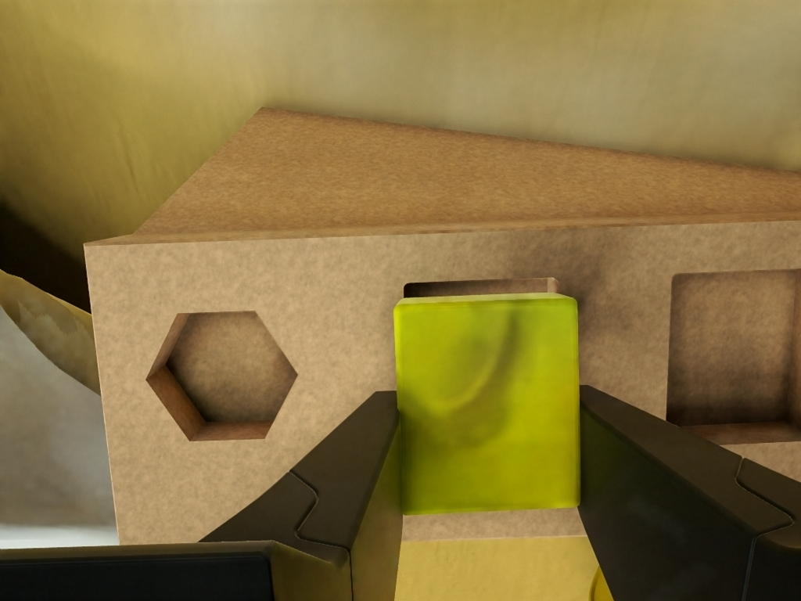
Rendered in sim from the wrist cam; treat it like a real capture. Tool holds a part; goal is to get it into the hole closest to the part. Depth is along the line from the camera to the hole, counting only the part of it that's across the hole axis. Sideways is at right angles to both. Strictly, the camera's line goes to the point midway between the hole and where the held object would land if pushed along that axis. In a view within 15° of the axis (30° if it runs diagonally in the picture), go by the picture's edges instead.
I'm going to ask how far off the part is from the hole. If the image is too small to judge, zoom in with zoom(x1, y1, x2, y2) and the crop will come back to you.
zoom(340, 240, 670, 570)
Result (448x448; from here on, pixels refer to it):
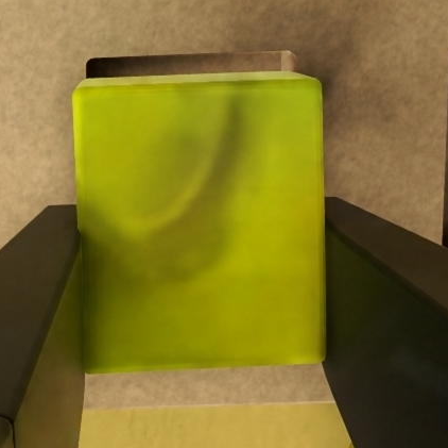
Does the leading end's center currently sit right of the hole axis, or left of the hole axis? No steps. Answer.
Left
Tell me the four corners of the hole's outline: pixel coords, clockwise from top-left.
(83, 57), (298, 49), (297, 286), (92, 292)
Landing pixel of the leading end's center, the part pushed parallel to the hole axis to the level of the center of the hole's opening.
(180, 177)
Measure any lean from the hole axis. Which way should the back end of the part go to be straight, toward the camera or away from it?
Away from the camera, by 3.9°.
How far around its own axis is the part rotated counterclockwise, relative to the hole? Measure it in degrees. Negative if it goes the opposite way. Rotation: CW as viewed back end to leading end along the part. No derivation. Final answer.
0.0
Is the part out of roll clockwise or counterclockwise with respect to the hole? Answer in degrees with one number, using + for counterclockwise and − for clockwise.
0.0
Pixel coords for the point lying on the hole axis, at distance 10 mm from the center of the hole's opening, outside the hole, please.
(201, 195)
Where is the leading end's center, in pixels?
(188, 198)
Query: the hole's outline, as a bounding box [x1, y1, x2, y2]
[83, 49, 298, 292]
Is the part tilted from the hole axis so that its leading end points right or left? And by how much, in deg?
Left, 2.1 degrees
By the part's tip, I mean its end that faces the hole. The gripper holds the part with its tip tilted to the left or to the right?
The tip is tilted to the left.
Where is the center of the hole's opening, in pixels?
(192, 174)
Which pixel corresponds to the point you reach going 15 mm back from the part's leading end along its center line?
(203, 228)
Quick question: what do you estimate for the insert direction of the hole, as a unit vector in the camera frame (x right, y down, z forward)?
[0.01, -0.17, 0.98]
